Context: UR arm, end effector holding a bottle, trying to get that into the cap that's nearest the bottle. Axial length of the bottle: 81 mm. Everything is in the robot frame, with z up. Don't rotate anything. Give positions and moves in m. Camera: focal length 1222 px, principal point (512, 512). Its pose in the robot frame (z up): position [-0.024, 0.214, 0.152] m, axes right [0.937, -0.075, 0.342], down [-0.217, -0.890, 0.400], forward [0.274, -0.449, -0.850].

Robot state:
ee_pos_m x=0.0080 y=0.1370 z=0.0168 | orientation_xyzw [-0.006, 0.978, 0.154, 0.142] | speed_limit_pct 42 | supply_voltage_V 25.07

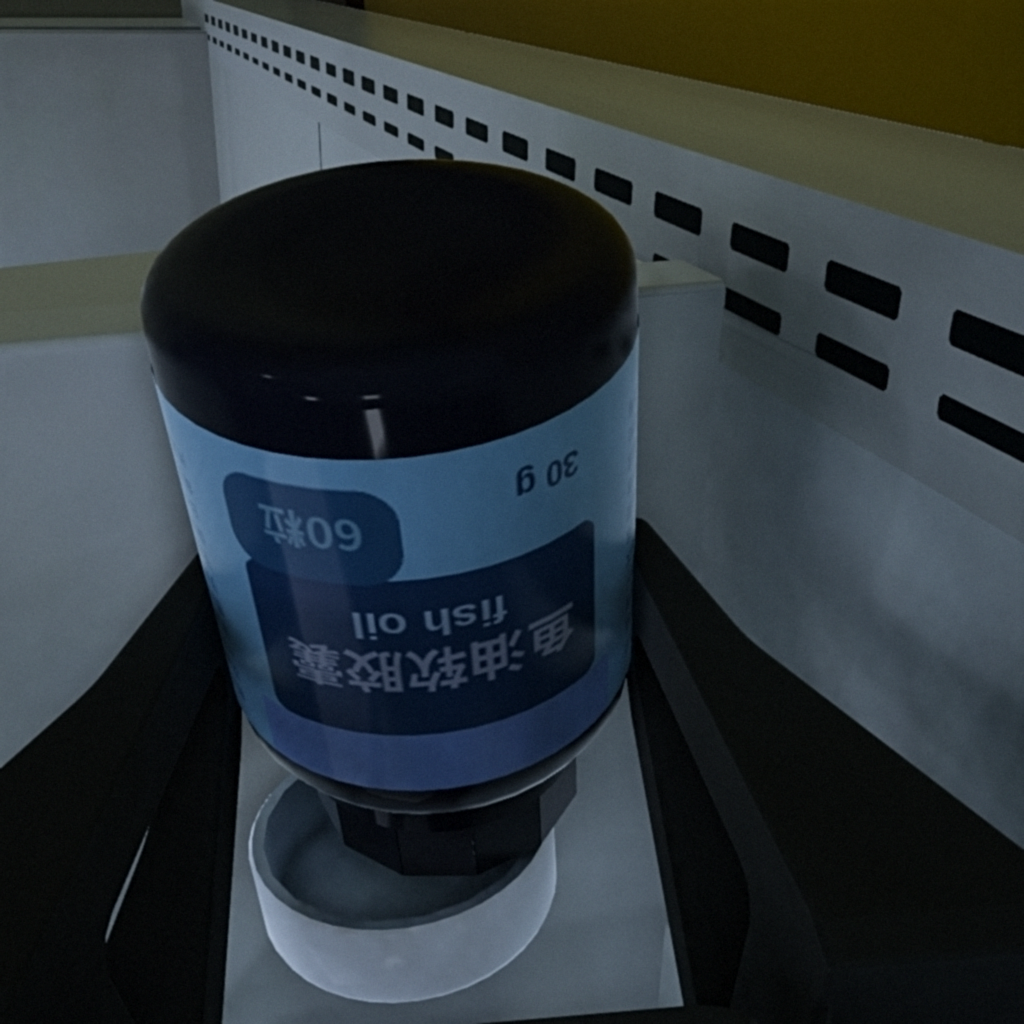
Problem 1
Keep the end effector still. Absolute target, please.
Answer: x=0.0080 y=0.1370 z=0.0168

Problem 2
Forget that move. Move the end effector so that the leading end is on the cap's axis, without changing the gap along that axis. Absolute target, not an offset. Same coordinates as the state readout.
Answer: x=-0.0002 y=0.1370 z=0.0187

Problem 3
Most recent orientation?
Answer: [-0.006, 0.978, 0.154, 0.142]
